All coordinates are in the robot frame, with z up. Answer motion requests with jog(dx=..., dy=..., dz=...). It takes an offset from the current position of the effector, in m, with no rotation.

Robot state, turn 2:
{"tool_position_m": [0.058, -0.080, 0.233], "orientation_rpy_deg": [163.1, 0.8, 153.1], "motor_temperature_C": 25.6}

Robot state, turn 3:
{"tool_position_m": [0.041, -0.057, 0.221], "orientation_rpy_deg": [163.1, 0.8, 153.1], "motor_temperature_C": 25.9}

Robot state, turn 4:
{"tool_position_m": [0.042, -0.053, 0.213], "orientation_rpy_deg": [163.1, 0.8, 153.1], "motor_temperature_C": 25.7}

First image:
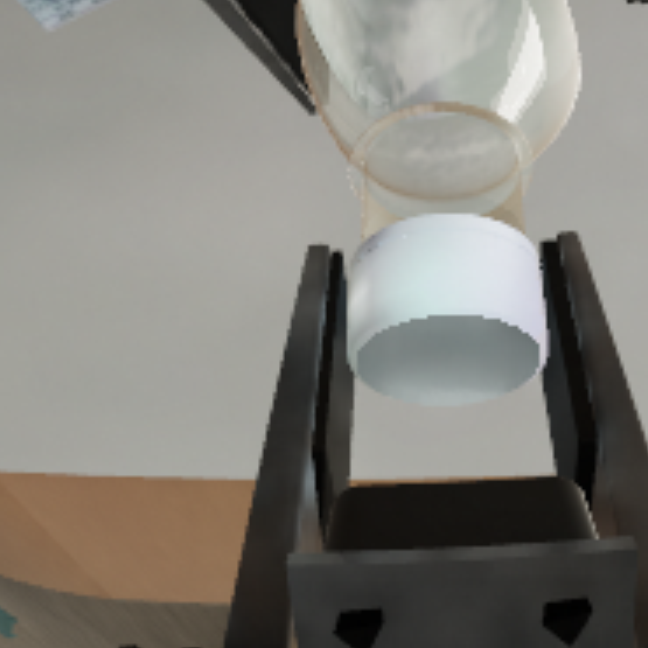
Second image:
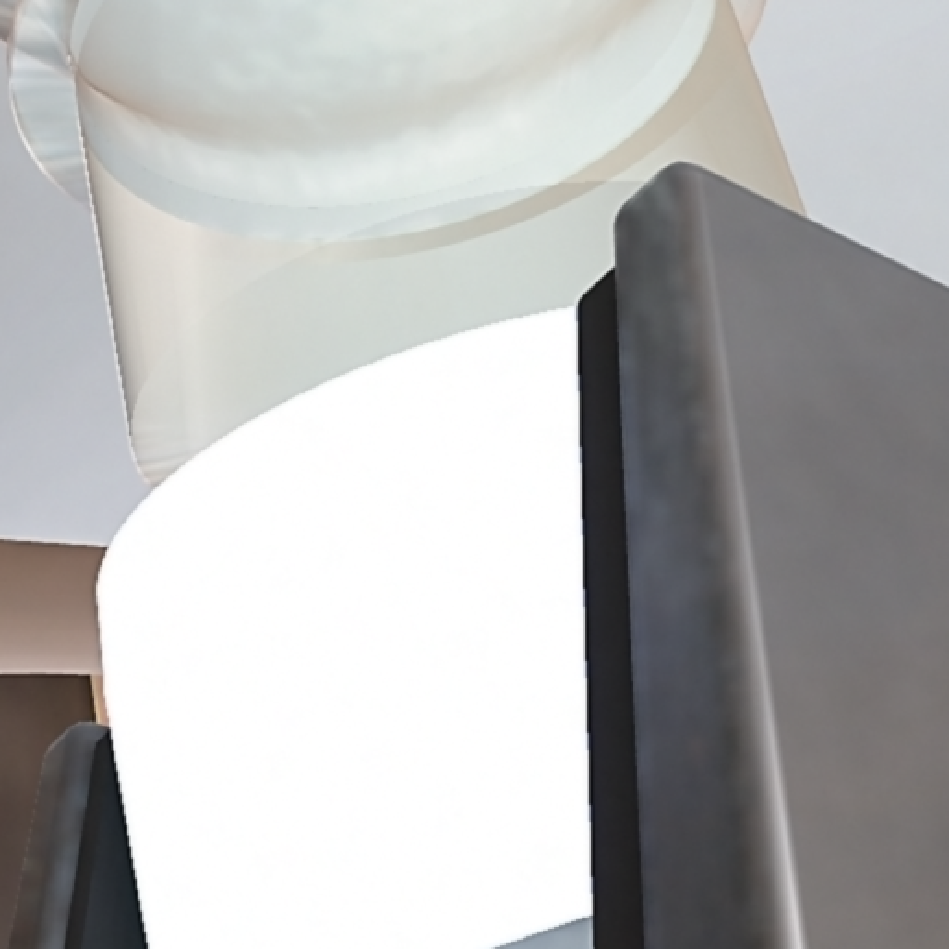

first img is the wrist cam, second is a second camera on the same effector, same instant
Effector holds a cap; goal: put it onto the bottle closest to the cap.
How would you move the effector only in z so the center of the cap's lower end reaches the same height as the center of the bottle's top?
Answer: jog(dx=0.000, dy=0.000, dz=-0.007)
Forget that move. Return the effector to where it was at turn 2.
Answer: jog(dx=0.016, dy=-0.027, dz=0.020)
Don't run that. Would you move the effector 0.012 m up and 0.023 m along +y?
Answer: jog(dx=0.000, dy=0.023, dz=0.012)
